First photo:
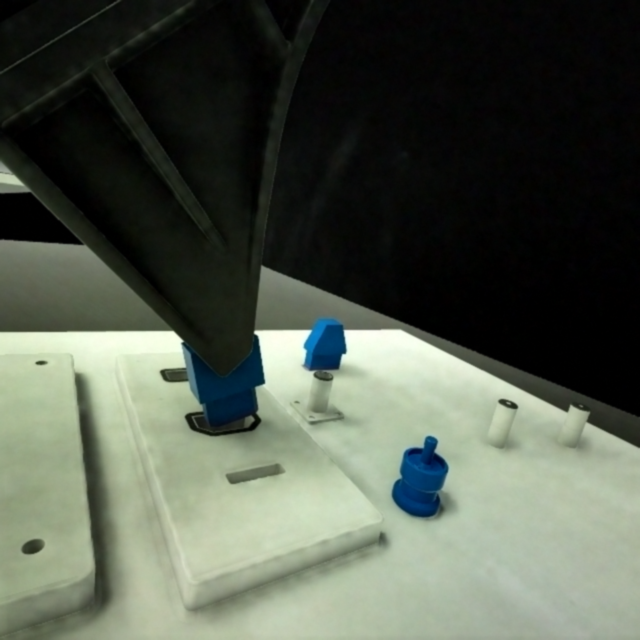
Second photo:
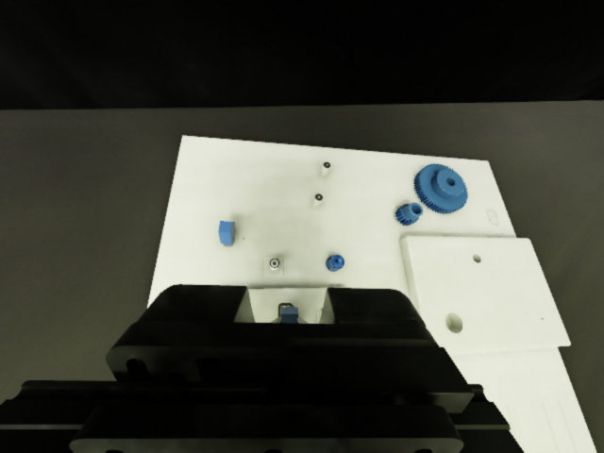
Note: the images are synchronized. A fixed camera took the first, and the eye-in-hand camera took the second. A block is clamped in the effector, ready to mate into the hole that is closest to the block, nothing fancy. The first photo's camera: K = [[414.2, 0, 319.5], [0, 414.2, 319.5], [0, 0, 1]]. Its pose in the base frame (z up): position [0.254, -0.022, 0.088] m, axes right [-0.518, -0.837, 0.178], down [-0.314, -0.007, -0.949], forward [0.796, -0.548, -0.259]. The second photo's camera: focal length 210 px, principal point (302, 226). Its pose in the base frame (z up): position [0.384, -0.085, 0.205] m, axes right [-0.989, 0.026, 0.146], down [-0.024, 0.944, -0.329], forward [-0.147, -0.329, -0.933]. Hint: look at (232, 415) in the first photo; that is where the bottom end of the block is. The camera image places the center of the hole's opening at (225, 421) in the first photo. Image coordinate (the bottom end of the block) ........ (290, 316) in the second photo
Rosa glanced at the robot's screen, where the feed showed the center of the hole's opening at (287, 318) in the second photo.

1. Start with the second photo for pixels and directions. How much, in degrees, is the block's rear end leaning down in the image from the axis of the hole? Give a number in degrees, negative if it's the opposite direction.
14.3
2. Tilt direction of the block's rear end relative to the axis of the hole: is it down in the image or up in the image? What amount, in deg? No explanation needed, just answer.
Down, 14.3°
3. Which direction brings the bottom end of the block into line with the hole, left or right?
Left
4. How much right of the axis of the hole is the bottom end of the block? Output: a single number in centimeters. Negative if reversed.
0.2
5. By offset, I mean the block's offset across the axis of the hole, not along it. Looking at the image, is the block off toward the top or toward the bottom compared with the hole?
It's off toward the top of the image.
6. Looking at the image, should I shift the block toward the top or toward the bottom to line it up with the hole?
Shift it toward the bottom of the image.
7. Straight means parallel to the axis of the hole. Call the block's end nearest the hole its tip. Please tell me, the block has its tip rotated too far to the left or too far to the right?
Too far to the right.
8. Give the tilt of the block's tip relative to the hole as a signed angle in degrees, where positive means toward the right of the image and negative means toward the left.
+5.8°
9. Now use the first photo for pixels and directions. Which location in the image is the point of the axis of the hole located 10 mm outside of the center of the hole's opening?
(229, 393)
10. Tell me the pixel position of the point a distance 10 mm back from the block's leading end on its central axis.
(228, 387)
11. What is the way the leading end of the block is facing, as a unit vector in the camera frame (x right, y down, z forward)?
[0.09, 0.95, 0.30]
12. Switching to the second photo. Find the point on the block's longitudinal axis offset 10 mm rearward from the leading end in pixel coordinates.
(289, 320)
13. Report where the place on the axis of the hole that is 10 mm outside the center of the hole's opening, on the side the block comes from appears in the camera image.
(288, 319)
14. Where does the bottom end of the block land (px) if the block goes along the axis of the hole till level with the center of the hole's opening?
(289, 316)
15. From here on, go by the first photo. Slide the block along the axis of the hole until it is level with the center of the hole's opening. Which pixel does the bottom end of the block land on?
(231, 423)
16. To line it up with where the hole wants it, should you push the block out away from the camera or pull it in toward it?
Push out
